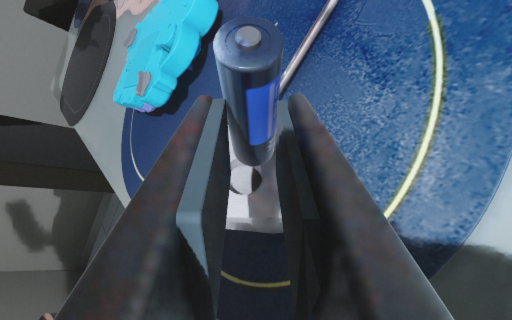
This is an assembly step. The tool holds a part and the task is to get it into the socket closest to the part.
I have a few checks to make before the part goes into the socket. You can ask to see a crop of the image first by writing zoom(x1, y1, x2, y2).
zoom(190, 40, 370, 220)
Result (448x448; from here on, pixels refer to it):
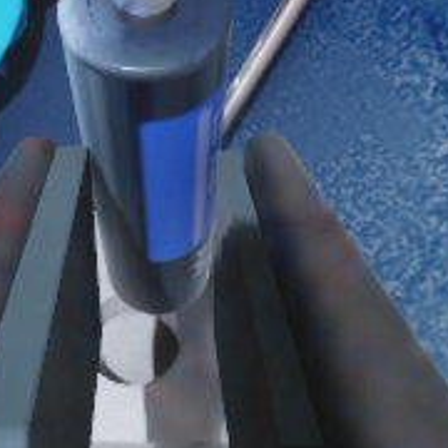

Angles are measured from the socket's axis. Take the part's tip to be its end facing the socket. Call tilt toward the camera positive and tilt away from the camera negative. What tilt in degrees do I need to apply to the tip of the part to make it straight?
-4°

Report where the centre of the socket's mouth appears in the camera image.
(132, 337)

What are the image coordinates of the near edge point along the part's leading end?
(165, 316)

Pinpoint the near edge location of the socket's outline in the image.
(137, 384)

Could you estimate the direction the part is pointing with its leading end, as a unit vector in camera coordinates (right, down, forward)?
[0.02, 0.40, 0.92]

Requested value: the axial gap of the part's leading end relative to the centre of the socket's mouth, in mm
33

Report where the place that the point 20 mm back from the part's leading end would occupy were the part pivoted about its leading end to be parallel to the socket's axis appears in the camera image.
(154, 204)

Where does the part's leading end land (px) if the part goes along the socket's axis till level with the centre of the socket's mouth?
(162, 337)

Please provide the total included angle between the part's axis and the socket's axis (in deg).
4
